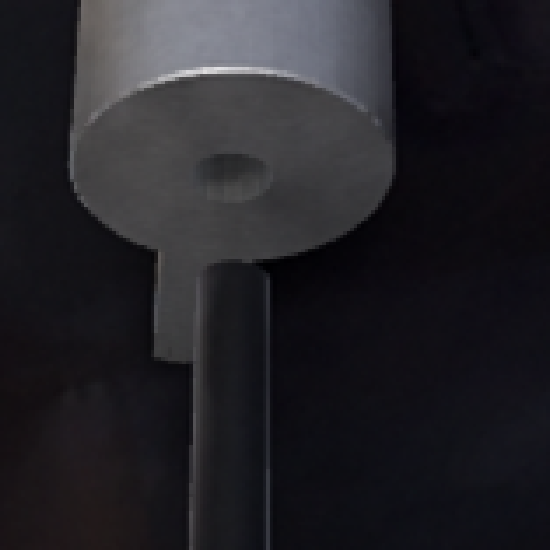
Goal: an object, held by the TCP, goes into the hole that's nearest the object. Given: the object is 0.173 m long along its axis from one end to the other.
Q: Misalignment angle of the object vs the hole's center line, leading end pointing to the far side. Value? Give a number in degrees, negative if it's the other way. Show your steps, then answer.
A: If it were straight, the object would be seen about 60° from end-on
It's seen about 56° from end-on
Its back end leans 60 - 56 = 4° to the near side, so its leading end points to the far side
Answer: 4
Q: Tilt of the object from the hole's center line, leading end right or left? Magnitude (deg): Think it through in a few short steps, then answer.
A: Leading end at [232, 280]
30 mm back along its center line: [230, 438]
If it were straight, that would be at [229, 443]
The difference has a component of 0.0 px right
At about 6.18 px/mm, that's 0.0 / 6.18 = 0.0 mm
Its back end leans asin(0.0 / 30) = 0° that way
Answer: 0 degrees
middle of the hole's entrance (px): [230, 178]
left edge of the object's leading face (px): [196, 280]
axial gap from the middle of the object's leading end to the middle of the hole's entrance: 20.4 mm
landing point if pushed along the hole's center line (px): [234, 178]
